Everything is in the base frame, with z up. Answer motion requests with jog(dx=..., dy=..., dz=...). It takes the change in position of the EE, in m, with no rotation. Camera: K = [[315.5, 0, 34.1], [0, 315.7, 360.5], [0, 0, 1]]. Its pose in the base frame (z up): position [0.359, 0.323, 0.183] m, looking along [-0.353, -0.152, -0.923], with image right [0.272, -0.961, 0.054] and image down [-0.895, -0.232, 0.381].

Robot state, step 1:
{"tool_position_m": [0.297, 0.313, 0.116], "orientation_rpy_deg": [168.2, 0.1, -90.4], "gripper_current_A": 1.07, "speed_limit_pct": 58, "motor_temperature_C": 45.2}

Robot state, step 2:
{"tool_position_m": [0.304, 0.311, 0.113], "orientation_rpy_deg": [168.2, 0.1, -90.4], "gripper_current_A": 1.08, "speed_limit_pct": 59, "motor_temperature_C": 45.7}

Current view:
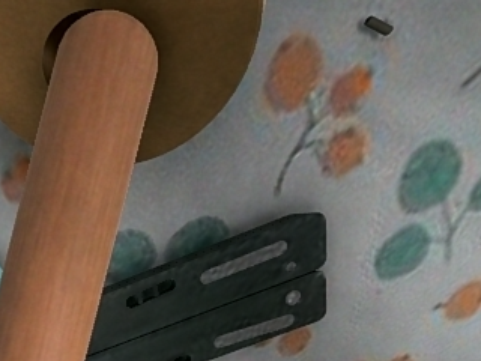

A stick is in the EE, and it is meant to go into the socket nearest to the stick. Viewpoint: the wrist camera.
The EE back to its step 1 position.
jog(dx=-0.007, dy=0.002, dz=0.003)
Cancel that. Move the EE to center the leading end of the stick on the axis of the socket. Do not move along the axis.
jog(dx=-0.003, dy=0.002, dz=-0.006)
